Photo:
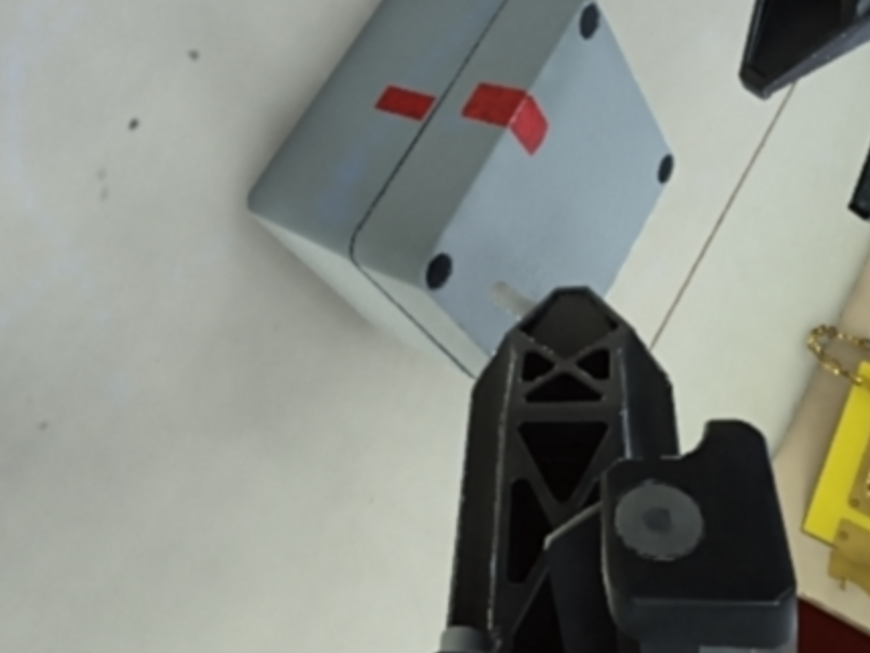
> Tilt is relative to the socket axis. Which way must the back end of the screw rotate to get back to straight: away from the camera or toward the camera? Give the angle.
Away from the camera, 8°
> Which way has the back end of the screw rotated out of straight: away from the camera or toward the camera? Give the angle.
Toward the camera, 8°
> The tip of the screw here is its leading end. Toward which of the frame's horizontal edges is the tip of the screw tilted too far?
Toward the top edge
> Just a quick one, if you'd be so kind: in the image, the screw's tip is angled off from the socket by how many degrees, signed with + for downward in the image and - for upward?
-8°
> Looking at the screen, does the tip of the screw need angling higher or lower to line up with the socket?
Lower
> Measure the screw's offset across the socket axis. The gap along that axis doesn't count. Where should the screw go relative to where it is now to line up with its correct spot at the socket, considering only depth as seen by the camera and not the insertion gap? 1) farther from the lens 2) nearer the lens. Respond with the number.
1
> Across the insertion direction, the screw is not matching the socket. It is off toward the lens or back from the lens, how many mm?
Toward the lens, 10 mm.
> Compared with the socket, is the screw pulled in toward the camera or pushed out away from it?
Pulled in
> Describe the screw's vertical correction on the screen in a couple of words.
Move it down
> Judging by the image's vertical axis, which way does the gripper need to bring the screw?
Down
